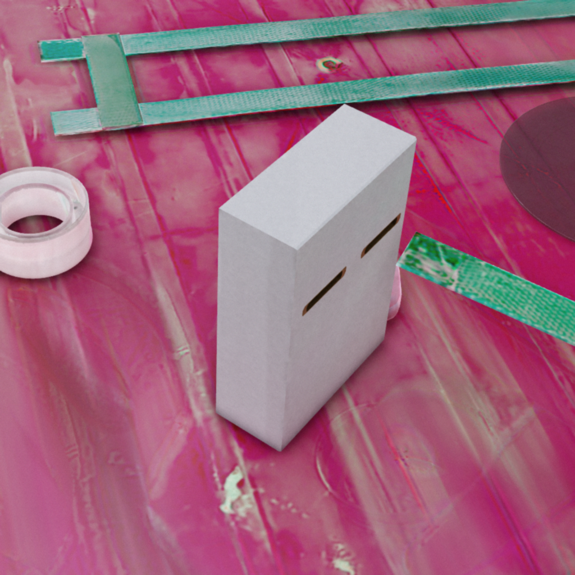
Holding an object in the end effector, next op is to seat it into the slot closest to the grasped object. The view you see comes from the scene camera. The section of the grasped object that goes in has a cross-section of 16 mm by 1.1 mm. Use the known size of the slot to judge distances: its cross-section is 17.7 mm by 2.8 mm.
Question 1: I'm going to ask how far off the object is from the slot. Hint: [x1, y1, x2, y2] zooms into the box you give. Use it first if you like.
[325, 130, 575, 380]
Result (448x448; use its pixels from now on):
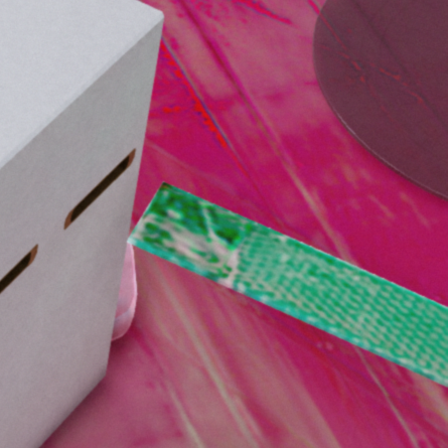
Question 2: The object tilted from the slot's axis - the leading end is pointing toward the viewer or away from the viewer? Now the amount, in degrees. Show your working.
If it were straight, the object would be seen about 72° from end-on
It's seen about 84° from end-on
Its back end leans 84 - 72 = 12° away from the viewer, so its leading end points toward the viewer
=> toward, 12°
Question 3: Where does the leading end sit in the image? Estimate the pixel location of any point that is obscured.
(145, 211)
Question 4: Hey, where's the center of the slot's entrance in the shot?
(100, 188)
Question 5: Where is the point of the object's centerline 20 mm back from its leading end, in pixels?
(256, 264)
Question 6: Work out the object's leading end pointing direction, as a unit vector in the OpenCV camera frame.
[-0.88, -0.44, 0.18]
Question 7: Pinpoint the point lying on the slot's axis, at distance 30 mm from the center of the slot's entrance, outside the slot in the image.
(259, 269)
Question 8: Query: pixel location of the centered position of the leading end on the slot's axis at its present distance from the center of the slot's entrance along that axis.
(145, 211)
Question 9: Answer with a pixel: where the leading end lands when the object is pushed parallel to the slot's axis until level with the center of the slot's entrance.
(100, 188)
